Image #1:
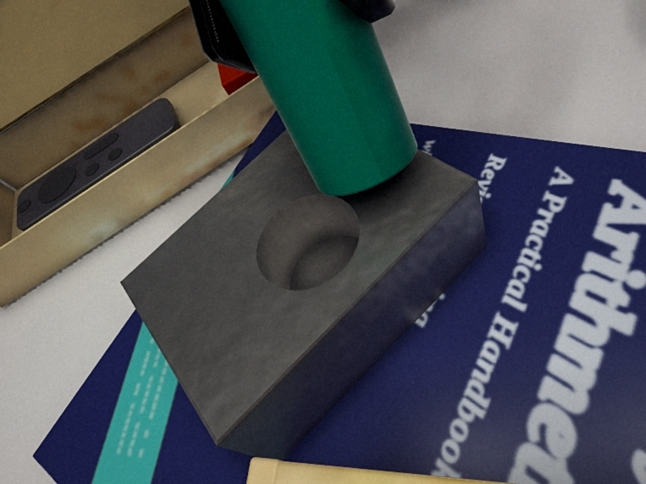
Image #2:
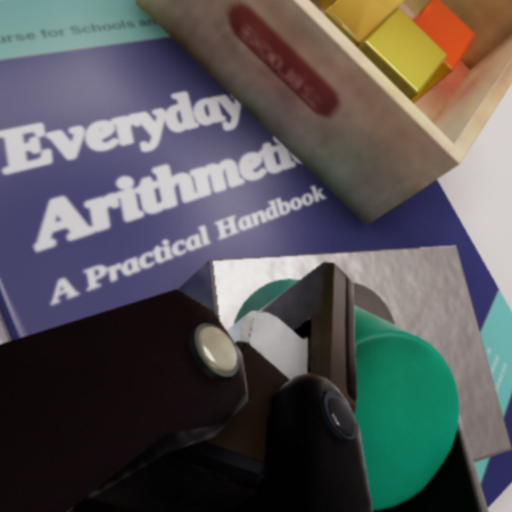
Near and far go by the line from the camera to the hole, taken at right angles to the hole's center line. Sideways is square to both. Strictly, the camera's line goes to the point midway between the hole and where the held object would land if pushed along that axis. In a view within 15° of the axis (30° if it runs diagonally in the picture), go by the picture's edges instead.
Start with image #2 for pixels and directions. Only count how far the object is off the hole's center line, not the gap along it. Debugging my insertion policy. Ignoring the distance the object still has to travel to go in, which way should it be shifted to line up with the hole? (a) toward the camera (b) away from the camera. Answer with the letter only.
b

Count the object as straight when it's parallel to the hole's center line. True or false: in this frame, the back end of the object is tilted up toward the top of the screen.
False

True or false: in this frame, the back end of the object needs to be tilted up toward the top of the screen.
True

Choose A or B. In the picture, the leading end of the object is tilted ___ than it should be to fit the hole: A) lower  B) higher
B

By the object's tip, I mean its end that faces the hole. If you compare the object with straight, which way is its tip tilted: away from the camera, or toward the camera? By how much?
Away from the camera, 14 degrees

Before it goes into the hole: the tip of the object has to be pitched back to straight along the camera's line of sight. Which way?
Toward the lens

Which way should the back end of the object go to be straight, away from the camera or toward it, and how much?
Away from the camera, 14 degrees.
